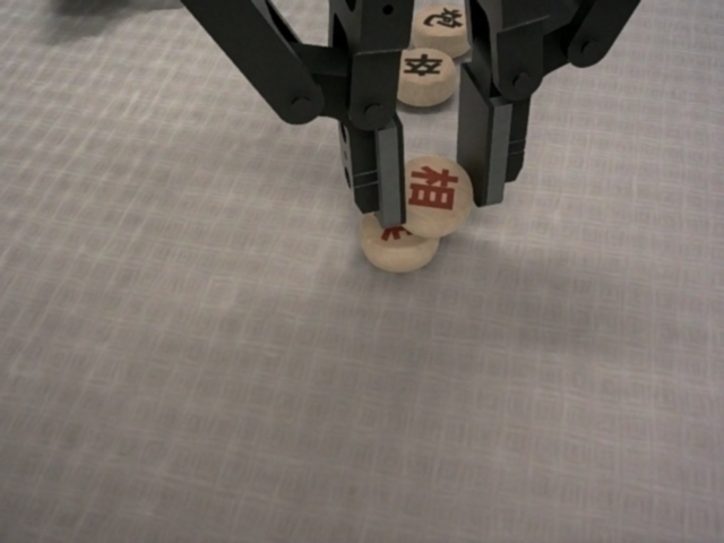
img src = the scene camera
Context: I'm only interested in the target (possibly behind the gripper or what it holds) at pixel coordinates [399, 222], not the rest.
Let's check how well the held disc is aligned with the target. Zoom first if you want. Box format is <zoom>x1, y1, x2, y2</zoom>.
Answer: <zoom>300, 110, 500, 310</zoom>
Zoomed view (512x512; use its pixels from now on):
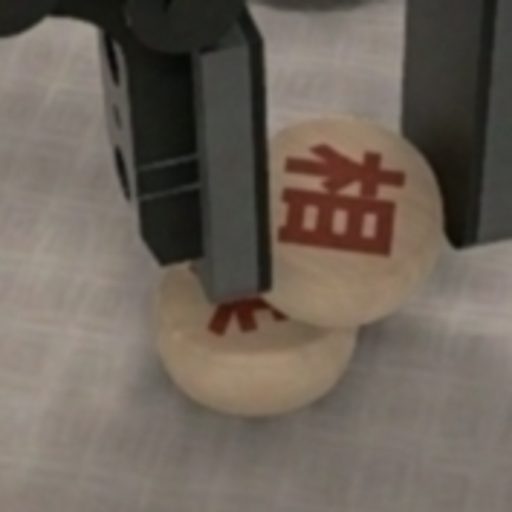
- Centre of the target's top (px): (254, 288)
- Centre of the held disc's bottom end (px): (332, 244)
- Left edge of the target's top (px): (157, 290)
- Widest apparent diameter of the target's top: 195 px
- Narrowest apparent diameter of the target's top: 135 px
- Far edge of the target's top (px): (254, 221)
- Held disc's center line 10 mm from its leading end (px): (340, 201)
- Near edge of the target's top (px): (254, 358)
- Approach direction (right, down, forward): [0.06, 0.67, 0.74]
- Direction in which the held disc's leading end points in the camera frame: [-0.03, 0.43, 0.90]
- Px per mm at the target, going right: 8.4
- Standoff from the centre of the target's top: 4.6 mm
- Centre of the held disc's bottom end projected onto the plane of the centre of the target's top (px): (332, 272)
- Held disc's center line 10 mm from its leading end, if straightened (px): (332, 181)
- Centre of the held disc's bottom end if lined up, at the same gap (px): (253, 259)
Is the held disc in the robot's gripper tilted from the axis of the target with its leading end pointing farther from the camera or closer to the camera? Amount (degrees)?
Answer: Farther, 17°
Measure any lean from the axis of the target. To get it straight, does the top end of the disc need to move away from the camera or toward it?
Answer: Away
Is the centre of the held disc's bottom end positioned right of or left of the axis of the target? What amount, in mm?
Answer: Right, 9.3 mm
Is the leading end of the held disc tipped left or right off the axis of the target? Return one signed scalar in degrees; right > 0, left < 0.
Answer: -5
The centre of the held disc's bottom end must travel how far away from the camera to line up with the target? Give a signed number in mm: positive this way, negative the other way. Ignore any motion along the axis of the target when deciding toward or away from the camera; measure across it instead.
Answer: -2.4
